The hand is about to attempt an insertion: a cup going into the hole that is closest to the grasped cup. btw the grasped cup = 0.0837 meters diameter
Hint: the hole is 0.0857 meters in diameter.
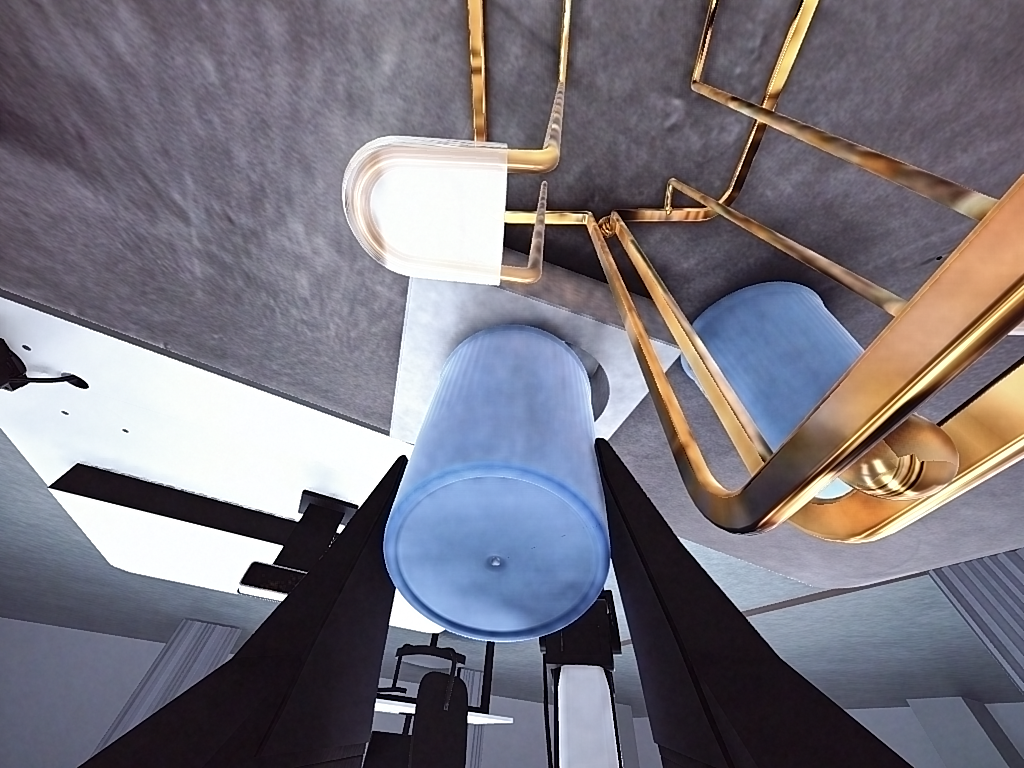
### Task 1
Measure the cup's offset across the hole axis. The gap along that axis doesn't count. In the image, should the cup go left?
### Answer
No
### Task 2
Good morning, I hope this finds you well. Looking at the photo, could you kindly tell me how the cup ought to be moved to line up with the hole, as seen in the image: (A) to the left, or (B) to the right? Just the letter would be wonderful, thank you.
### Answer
B
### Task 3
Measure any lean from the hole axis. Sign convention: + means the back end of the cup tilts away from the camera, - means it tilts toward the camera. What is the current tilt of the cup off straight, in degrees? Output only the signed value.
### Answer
-22.9
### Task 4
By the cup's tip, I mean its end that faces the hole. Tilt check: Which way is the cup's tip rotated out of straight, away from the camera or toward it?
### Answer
The tip is rotated 22.9° away from the camera.
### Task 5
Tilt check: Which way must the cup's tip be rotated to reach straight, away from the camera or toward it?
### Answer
The tip must be rotated 22.9° toward the camera.
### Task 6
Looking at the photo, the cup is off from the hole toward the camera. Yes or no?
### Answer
Yes
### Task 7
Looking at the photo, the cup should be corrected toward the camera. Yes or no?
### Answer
No
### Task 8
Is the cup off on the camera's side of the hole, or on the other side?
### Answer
the camera's side
